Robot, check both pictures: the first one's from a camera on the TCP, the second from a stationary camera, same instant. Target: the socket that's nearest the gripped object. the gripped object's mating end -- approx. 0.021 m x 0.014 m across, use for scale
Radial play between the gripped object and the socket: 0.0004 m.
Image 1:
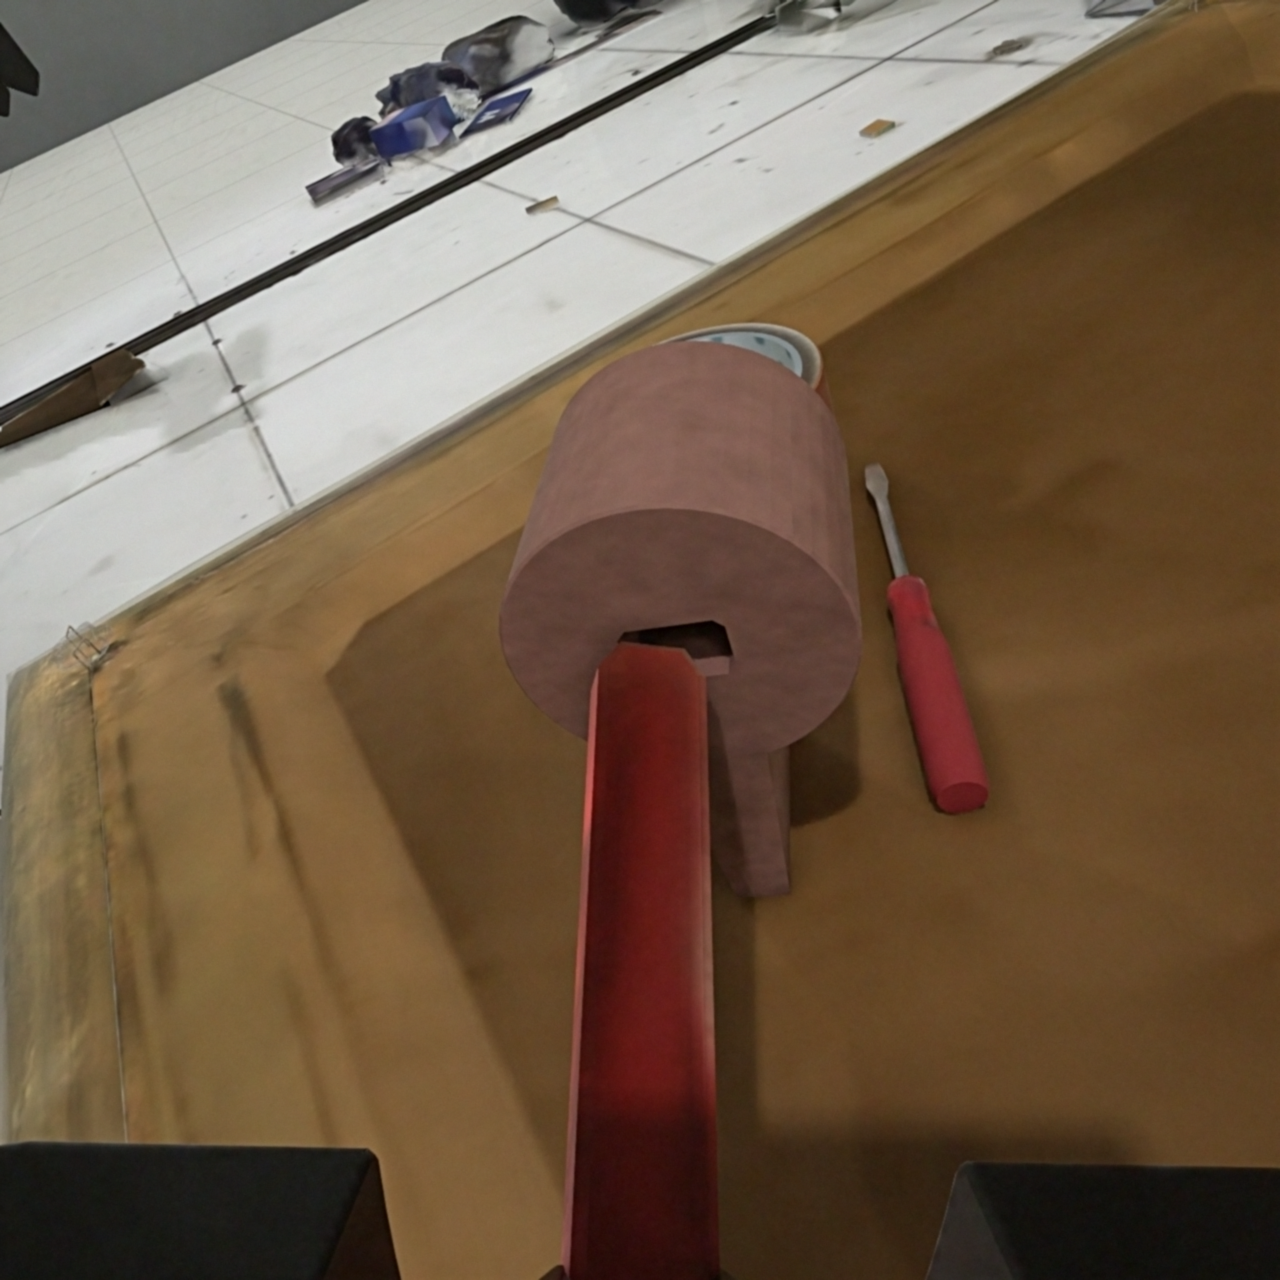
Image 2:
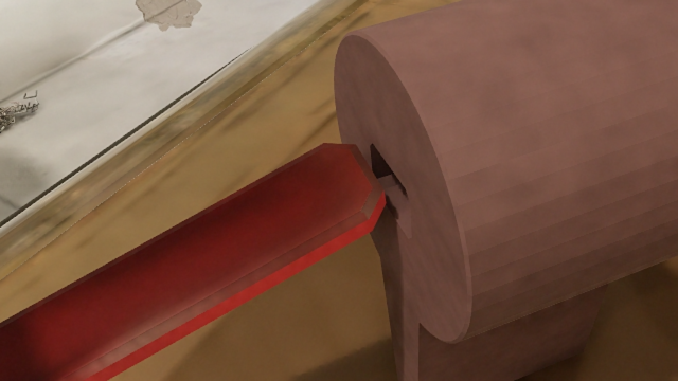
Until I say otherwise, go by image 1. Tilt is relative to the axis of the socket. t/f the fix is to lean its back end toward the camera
true
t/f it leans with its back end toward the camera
false
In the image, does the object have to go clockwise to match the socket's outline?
No.
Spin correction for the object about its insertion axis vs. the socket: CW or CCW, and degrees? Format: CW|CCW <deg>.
CCW 27
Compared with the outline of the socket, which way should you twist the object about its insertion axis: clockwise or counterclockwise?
Twist it counterclockwise.
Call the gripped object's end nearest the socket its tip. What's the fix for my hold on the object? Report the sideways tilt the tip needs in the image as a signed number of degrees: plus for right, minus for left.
5°
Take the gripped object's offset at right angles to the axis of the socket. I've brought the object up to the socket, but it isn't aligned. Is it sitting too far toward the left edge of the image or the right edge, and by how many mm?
The left edge, 5 mm
